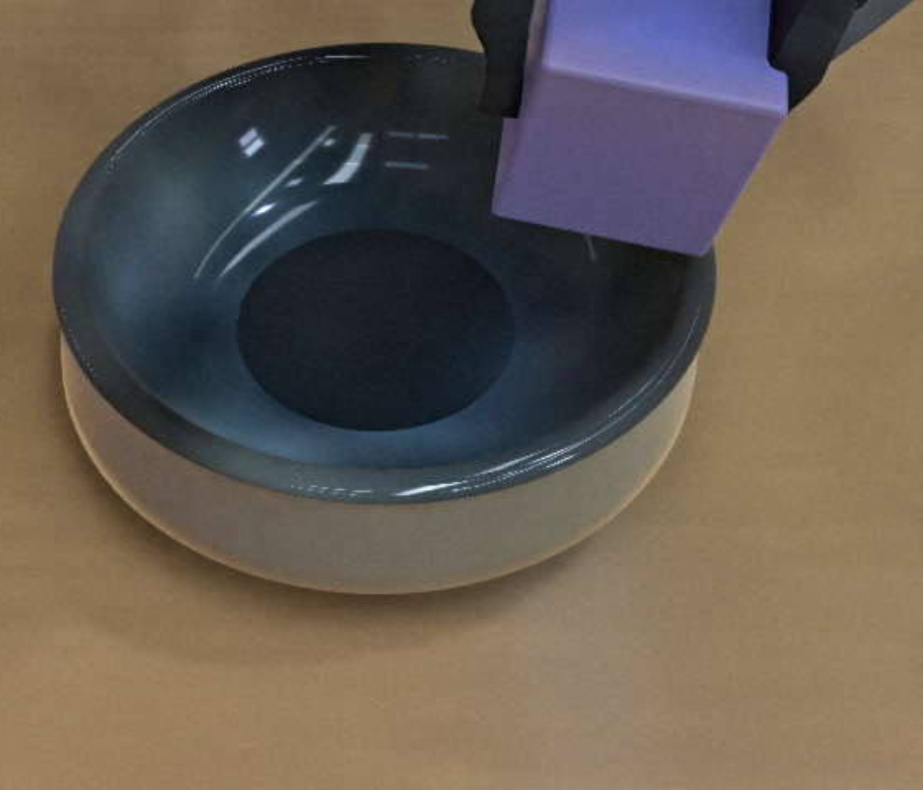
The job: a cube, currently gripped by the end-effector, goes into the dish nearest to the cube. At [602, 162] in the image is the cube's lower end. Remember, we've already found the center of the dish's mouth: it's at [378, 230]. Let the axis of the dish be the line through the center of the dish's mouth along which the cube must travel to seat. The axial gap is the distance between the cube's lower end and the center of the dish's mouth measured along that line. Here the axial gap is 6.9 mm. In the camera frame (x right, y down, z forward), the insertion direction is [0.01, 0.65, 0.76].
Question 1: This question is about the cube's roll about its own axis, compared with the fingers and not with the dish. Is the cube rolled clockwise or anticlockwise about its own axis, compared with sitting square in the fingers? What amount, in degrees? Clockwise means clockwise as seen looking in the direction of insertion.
2.0 degrees clockwise
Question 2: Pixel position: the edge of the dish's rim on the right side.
[685, 269]
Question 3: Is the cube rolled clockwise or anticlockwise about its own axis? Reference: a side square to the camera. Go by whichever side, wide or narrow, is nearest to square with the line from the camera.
Anticlockwise
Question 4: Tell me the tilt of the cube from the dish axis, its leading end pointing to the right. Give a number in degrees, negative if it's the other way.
-6.6
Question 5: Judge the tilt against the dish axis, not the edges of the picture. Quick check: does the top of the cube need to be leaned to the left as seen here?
Yes.
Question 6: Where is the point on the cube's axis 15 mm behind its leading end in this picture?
[635, 85]
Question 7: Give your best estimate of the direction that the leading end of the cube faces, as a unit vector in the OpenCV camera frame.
[-0.08, 0.52, 0.85]
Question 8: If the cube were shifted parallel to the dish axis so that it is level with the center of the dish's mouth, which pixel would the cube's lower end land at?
[594, 199]
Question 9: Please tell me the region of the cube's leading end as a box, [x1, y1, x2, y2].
[489, 71, 707, 261]
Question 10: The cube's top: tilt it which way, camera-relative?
Away from the camera.
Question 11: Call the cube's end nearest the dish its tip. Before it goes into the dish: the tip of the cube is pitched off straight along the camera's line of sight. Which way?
Away from the lens
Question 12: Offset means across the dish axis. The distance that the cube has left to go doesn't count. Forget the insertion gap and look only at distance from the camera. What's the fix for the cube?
Move it toward the camera.
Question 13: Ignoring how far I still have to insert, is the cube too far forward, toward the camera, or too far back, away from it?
It's too far back.
